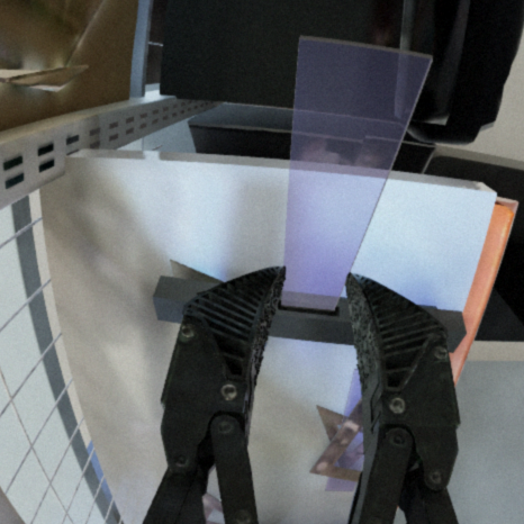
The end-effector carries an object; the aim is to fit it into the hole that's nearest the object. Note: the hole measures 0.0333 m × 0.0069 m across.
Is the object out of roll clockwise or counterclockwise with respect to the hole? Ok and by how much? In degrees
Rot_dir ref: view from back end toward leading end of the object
counterclockwise, 0.3 degrees

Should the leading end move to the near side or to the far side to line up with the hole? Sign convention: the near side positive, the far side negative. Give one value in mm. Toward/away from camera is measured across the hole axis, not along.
-2

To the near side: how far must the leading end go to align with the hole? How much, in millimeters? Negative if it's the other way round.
-2

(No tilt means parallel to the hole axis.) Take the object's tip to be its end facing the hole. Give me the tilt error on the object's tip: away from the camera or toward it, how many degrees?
Away from the camera, 19.1°

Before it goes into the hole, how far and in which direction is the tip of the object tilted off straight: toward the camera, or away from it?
19.1° away from the camera
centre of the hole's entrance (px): (308, 308)
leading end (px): (307, 307)
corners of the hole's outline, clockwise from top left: (278, 299), (339, 306), (339, 316), (277, 309)
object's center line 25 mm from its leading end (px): (311, 290)
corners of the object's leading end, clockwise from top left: (281, 303), (334, 308), (333, 311), (281, 306)
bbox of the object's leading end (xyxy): [281, 303, 334, 311]
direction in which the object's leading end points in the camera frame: [-0.10, 0.47, 0.88]
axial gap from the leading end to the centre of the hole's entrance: 2 mm
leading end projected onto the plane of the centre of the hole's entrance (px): (307, 310)
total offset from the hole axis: 2 mm
